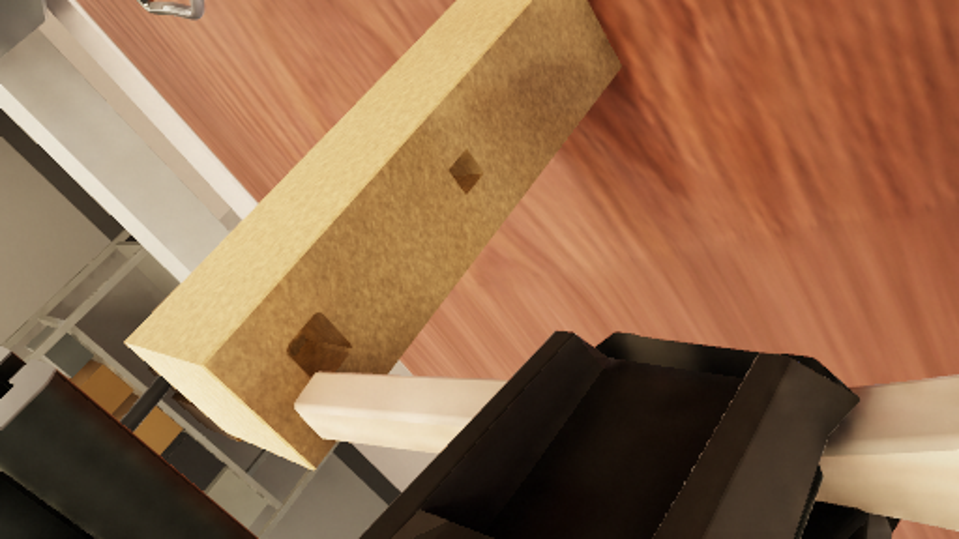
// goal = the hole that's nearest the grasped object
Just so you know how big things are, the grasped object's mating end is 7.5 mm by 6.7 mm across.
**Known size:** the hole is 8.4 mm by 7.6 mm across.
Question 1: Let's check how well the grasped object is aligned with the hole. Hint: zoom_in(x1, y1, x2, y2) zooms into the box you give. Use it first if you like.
zoom_in(210, 269, 480, 539)
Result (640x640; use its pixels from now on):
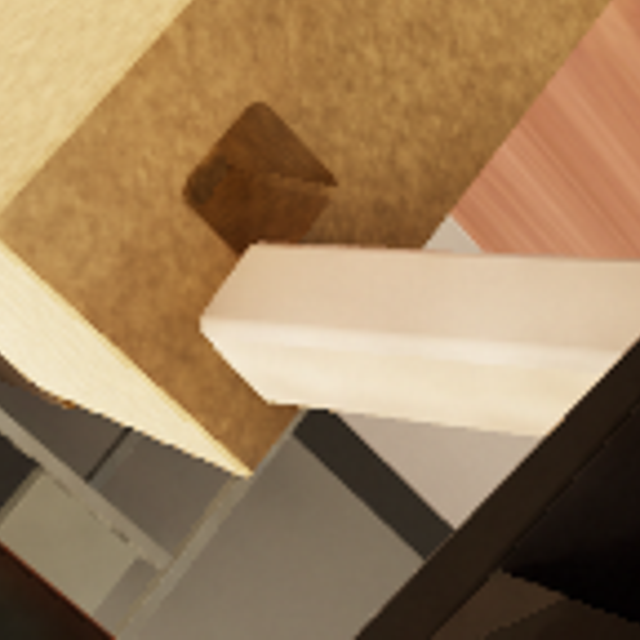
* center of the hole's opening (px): (261, 189)
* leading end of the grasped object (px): (256, 320)
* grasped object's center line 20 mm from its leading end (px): (505, 348)
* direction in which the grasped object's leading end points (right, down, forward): [-0.77, 0.04, 0.64]
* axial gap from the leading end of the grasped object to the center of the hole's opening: 2 mm
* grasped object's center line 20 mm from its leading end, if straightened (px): (460, 384)
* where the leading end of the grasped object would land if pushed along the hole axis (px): (237, 315)
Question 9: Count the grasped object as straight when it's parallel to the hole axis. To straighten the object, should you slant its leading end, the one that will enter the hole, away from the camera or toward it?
away
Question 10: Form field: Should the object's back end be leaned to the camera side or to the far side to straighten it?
The back end should be leaned 7.0° to the camera side.
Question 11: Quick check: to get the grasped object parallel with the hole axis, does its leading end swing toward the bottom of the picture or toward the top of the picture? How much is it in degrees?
up, 6.5°
